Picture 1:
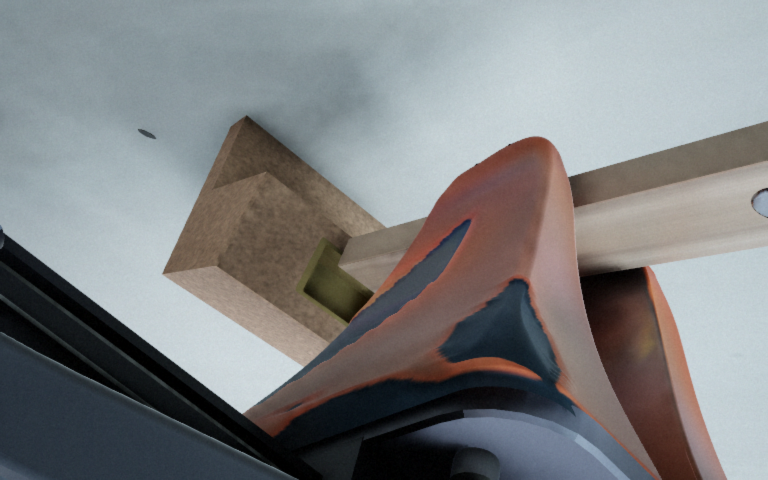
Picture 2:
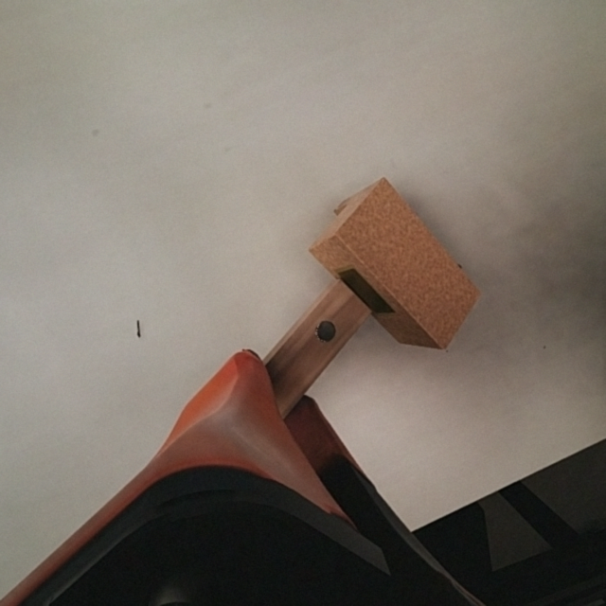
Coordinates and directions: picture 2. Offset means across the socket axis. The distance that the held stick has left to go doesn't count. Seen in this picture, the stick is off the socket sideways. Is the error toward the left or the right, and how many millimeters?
Toward the left, 3 mm

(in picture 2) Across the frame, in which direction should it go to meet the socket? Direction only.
right

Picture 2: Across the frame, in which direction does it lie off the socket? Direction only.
left

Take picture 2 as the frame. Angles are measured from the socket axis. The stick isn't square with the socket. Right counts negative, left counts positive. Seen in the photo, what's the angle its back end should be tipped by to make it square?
-2°

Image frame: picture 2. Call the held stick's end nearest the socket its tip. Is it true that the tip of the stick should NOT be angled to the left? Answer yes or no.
no

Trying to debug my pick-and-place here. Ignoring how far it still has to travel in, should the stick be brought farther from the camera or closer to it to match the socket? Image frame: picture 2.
Closer

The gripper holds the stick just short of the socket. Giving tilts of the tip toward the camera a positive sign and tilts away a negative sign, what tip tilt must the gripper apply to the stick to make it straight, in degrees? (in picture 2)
-5°

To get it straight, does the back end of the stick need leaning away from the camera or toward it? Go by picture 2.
Toward the camera

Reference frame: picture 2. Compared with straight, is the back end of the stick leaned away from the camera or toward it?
Away from the camera
